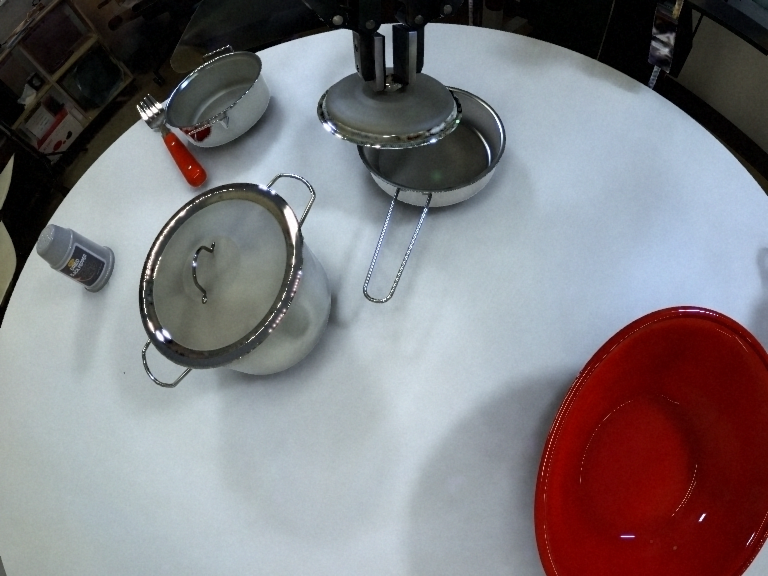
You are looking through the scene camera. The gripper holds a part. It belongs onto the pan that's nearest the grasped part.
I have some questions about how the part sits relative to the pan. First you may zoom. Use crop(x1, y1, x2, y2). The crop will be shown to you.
crop(180, 0, 530, 350)
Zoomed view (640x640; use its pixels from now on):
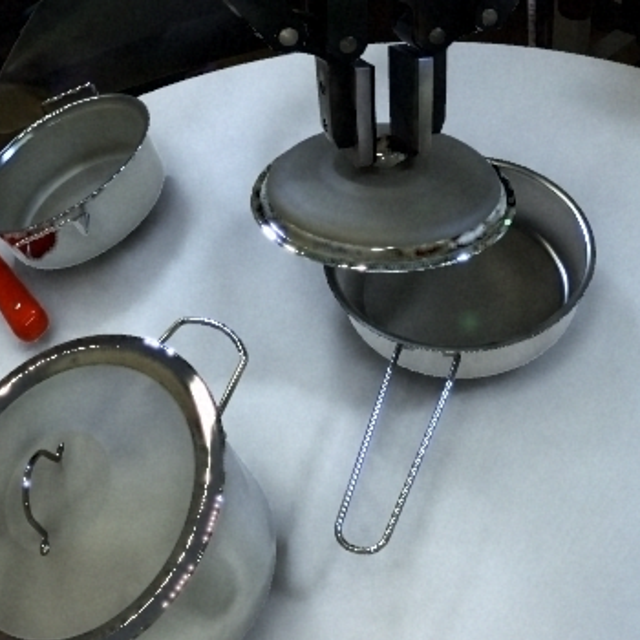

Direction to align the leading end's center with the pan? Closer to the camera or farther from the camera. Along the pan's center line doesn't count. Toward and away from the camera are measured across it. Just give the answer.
Closer

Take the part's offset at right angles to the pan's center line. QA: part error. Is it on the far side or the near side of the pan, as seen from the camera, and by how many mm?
Far side, 17.5 mm

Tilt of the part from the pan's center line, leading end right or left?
Left

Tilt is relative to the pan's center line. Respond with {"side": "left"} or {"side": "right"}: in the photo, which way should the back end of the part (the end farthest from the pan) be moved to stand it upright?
{"side": "left"}

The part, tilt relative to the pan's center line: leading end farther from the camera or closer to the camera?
Closer

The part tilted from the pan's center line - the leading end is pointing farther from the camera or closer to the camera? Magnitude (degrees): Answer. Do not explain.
Closer, 9°

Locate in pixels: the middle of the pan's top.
[458, 240]

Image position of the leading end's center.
[383, 190]

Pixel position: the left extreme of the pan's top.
[321, 257]

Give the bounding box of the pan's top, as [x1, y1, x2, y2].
[322, 155, 596, 352]

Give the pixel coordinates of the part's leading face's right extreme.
[513, 193]

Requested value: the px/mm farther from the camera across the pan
2.0

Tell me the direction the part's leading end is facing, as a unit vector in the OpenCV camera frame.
[-0.01, 0.48, 0.88]

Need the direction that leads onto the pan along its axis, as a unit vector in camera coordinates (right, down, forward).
[0.15, 0.33, 0.93]

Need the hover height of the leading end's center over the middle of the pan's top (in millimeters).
13.2 mm

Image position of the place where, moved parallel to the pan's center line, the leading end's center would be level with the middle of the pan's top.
[388, 215]

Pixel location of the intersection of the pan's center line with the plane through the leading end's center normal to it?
[456, 215]
